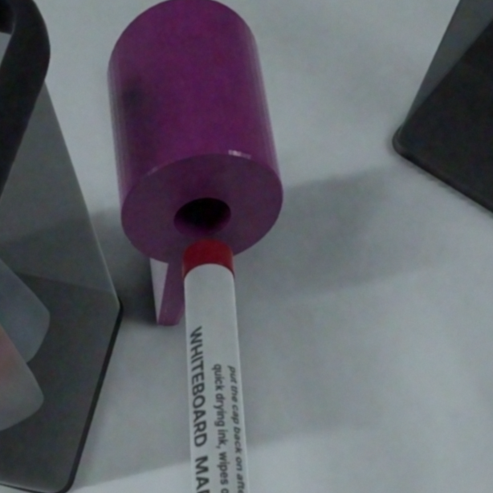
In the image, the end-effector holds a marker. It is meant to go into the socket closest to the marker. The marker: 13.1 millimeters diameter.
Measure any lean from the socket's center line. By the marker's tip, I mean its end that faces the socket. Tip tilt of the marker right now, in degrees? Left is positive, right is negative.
-4°

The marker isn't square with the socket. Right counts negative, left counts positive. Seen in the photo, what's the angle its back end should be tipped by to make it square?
-4°

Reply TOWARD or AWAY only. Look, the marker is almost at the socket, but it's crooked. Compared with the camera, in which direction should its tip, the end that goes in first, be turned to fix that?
TOWARD

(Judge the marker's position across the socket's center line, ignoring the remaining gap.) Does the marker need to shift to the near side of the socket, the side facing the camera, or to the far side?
near

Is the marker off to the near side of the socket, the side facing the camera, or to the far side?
far

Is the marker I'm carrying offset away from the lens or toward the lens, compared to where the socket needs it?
It's offset away from the lens.
